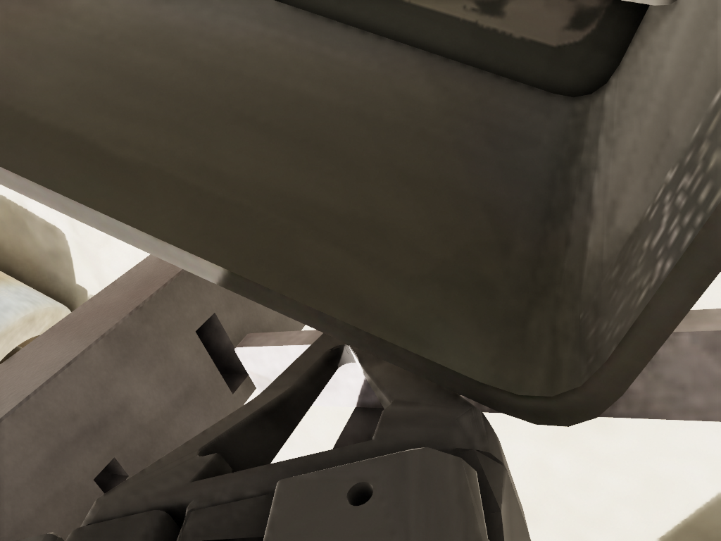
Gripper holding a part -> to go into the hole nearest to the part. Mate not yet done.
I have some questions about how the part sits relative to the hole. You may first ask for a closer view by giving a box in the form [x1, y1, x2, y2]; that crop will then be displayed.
[120, 251, 410, 541]
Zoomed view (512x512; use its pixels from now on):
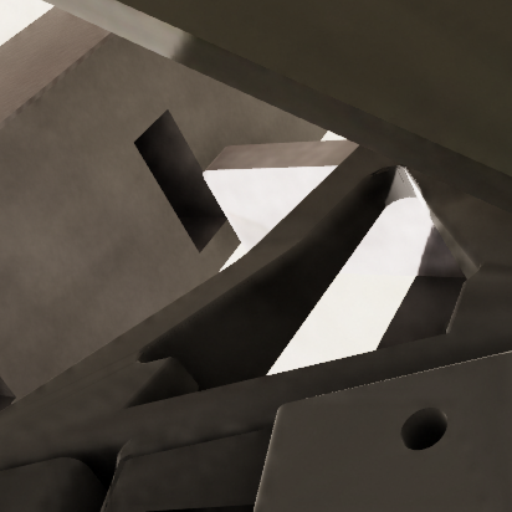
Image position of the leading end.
(239, 208)
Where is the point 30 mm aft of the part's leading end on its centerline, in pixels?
(371, 208)
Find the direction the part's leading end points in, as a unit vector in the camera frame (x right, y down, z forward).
[-0.85, 0.10, 0.52]
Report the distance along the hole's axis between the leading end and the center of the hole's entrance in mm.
17 mm
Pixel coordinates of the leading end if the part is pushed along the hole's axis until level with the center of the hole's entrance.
(173, 209)
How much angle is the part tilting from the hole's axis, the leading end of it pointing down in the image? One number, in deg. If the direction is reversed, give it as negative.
0
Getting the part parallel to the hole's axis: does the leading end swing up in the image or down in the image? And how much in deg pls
0 deg
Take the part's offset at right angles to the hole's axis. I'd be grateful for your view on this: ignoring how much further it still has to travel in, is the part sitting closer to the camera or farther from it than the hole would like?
closer
